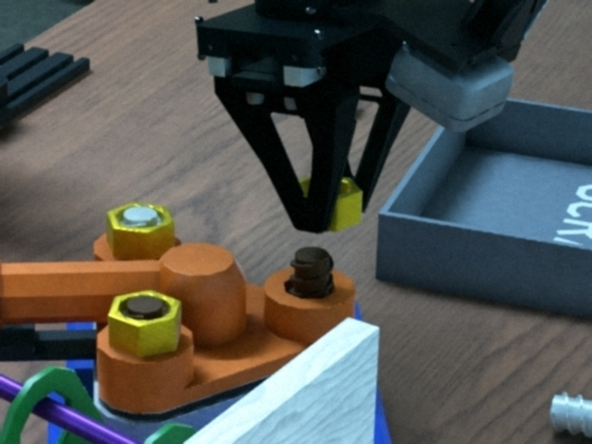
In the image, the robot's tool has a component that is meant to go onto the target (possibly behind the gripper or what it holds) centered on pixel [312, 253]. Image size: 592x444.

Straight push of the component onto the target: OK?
Not yet. Swing the component's top 5° towards the camera, pivoting on its bottom. Move the component 5.1 mm left and 3.3 mm towards the camera. Then slide it straight on.

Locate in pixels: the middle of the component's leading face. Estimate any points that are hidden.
(324, 219)

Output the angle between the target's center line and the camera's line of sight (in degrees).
63°

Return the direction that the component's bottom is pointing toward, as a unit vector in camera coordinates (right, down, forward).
[-0.02, 0.93, 0.37]

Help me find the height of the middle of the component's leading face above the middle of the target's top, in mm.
16.5 mm

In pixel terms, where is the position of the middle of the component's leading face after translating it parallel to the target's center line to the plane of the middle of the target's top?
(323, 251)

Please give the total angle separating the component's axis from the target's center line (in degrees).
5°
